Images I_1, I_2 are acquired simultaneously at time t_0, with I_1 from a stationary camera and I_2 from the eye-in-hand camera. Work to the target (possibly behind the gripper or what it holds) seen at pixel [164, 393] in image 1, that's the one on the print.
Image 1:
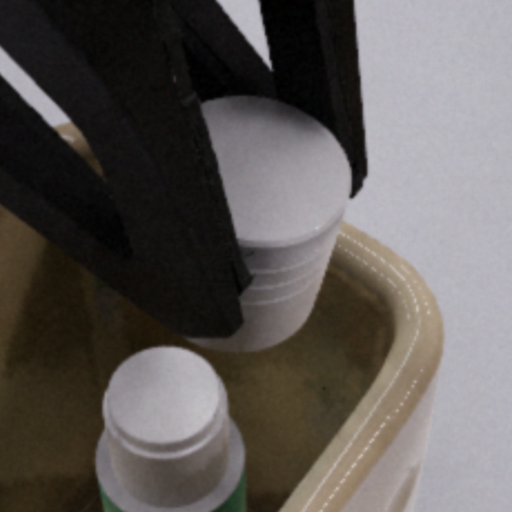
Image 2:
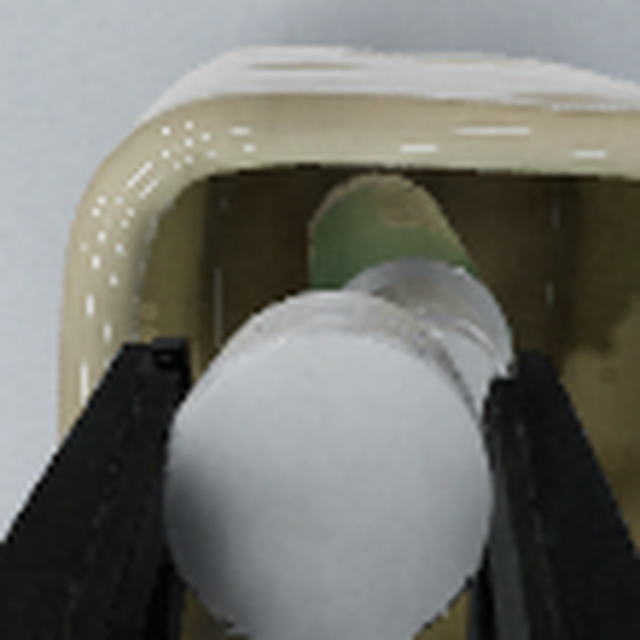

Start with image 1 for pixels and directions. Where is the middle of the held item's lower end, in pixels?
(230,279)

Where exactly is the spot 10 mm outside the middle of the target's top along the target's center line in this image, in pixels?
(160,356)

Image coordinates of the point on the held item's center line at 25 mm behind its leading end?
(255,166)

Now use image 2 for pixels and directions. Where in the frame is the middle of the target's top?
(428,404)

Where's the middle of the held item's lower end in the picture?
(335,423)

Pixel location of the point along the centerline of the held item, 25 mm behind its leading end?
(328,495)

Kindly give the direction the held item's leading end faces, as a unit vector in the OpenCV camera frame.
[-0.02, -0.07, 1.00]

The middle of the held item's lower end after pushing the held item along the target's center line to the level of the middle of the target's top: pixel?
(329,359)

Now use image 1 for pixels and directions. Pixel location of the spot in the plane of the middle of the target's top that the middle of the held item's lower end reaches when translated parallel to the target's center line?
(231,357)

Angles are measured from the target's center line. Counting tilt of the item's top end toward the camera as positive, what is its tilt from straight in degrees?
2°

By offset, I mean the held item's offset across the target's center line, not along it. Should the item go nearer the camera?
Yes
